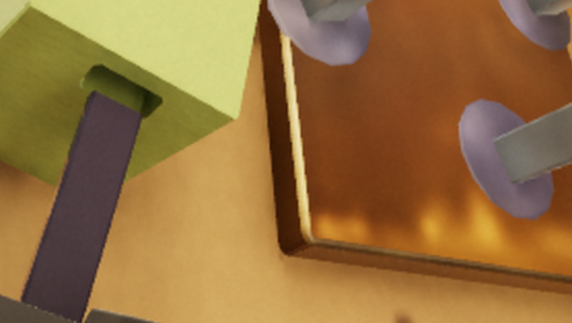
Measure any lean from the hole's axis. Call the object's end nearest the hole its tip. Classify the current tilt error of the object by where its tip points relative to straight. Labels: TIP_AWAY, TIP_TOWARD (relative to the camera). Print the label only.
TIP_TOWARD

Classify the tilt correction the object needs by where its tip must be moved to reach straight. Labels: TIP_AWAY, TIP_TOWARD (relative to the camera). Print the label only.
TIP_AWAY

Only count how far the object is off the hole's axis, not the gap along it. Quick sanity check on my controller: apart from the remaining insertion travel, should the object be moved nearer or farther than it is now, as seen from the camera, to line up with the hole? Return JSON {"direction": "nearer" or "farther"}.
{"direction": "farther"}
